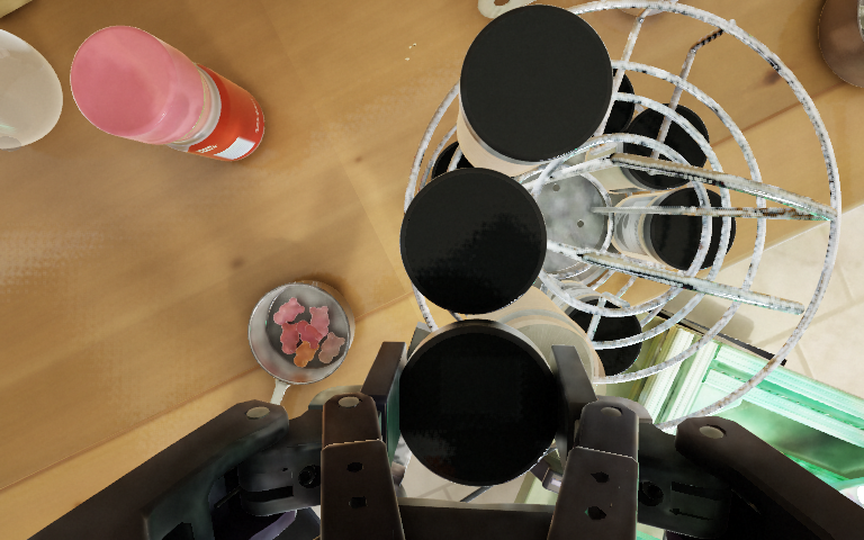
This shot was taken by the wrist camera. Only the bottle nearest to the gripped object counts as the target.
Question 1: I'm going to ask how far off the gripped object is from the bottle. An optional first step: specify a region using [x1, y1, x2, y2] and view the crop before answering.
[310, 170, 680, 540]
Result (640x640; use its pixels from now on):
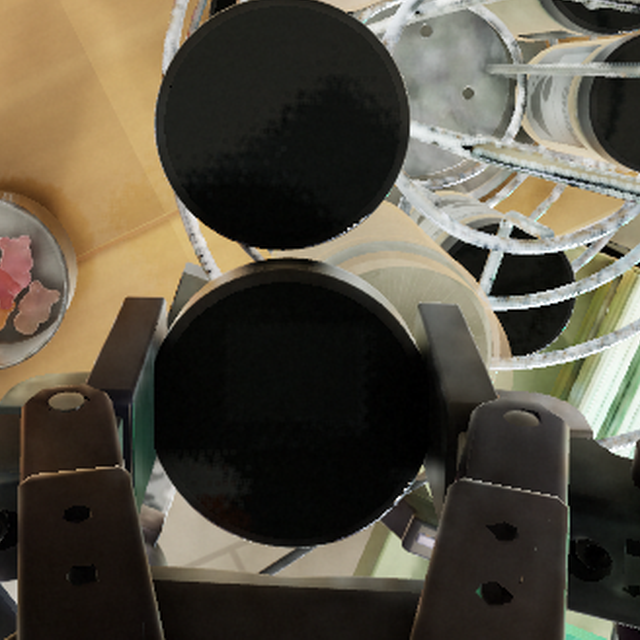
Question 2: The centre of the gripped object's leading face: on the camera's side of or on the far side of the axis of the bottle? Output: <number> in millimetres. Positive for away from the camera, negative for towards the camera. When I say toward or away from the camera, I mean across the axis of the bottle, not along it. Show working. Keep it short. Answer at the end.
Leading end at (289, 388), bottle at (390, 353)
Gap along the axis ≈ 23.3 mm
Pushed straight on, it lands at (283, 348)
Its miss has a component of 37.7 px towards the camera
Scale that way ≈ 5.03 px/mm
Offset = 37.7 / 5.03 = 7.5 mm
Answer: -7.5
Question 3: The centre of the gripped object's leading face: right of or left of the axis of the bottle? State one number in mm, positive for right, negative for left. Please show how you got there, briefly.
Leading end at (289, 388), bottle at (390, 353)
Gap along the axis ≈ 23.3 mm
Pushed straight on, it lands at (283, 348)
Its miss has a component of 99.7 px left
Scale that way ≈ 5.18 px/mm
Offset = 99.7 / 5.18 = 19.2 mm
Answer: -19.2
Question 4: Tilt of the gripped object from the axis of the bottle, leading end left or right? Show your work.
Leading end at (289, 388)
10 mm back along its center line: (288, 407)
If it were straight, that would be at (292, 409)
The difference has a component of 3.1 px left
At about 6.29 px/mm, that's 3.1 / 6.29 = 0.5 mm
Its rear end leans asin(0.5 / 10) = 3° that way, so its leading end points right
Answer: right
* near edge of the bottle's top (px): (359, 262)
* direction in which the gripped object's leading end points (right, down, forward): [0.10, -0.07, 0.99]
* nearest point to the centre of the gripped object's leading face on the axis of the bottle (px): (411, 394)
